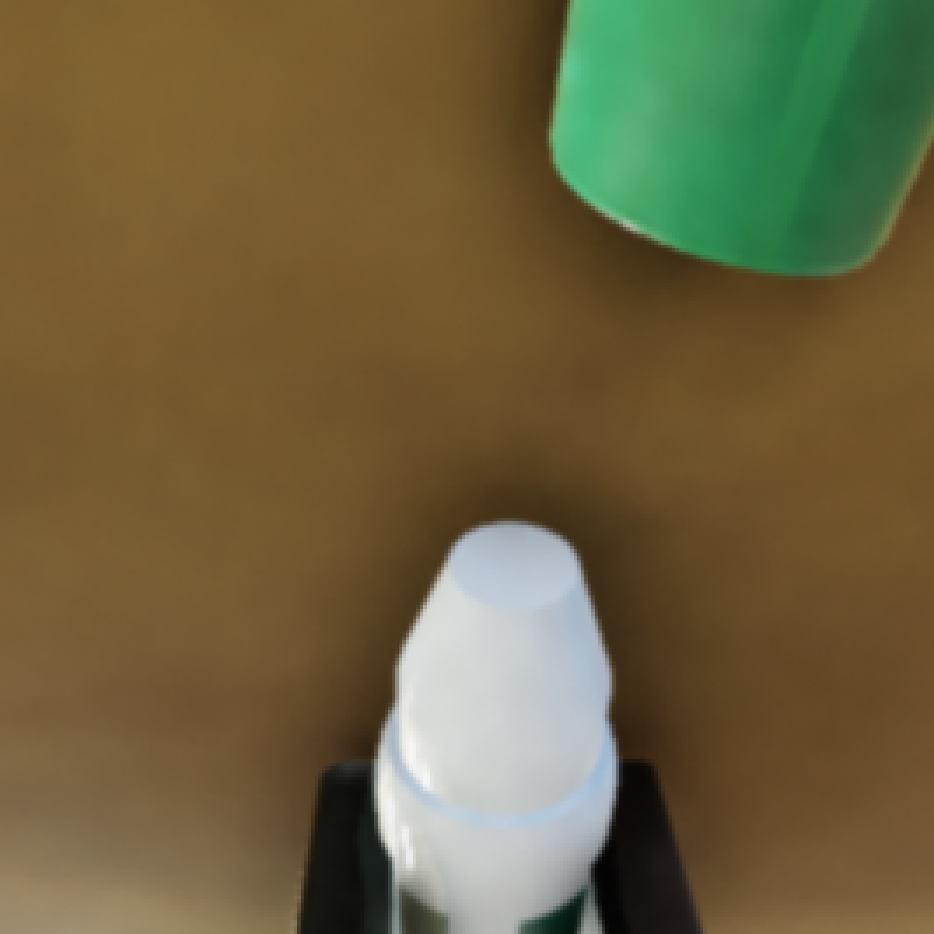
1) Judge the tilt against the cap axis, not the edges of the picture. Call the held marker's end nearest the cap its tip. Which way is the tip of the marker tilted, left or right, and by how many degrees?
Left, 8 degrees
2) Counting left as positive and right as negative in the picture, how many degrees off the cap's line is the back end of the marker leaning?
-8°
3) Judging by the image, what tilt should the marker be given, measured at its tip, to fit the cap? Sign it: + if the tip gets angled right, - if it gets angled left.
8°
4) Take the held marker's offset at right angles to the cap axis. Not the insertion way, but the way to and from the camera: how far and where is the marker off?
1 mm too far from the camera
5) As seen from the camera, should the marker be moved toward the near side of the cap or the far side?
near
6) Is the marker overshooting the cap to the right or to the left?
left
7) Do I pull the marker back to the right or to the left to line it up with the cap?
right
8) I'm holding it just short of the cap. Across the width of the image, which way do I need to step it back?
To the right.
